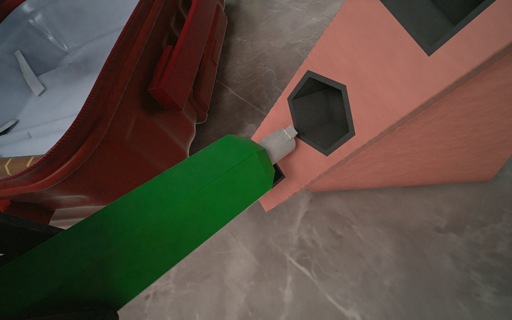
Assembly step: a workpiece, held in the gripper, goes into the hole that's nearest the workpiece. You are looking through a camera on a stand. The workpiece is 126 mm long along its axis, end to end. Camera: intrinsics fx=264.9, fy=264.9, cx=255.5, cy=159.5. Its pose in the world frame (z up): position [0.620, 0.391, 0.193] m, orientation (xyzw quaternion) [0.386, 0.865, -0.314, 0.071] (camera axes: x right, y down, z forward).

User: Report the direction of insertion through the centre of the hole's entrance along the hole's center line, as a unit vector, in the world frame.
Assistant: [-0.85, 0.00, -0.52]

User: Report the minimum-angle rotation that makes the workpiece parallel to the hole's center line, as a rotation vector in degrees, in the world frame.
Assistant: [3, -8, -4]

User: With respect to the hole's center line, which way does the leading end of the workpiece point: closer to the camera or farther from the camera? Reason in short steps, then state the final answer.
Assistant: If it were straight, the workpiece would be seen about 51° from end-on
It's seen about 54° from end-on
Its rear end leans 54 - 51 = 3° farther from the camera, so its leading end points closer to the camera
Answer: Closer

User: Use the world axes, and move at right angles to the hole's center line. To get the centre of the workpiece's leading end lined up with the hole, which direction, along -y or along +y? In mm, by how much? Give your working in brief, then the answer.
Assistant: Move down in the image ≈ -4.6 mm, along [0.39, 0.68, -0.63]
Move farther from the camera ≈ -18.2 mm, along [0.35, -0.74, -0.58]
y: -4.6 × 0.68 + -18.2 × -0.74 = 10.3 mm
Answer: 10.3 mm +y

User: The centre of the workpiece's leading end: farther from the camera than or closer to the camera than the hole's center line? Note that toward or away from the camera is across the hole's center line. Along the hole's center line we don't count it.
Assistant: Farther

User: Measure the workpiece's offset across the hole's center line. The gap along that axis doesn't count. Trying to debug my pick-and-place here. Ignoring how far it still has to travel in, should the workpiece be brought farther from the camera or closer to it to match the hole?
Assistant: Closer

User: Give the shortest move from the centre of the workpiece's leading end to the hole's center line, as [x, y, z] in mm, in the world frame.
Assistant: [-8.3, 10.3, 13.4]
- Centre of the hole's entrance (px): (317, 114)
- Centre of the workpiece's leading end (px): (286, 139)
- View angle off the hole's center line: 43°
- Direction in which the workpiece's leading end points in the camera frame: [0.72, -0.50, 0.48]
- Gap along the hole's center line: 6.0 mm
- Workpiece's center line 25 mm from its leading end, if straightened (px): (243, 157)
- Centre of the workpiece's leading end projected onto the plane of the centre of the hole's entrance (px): (295, 135)
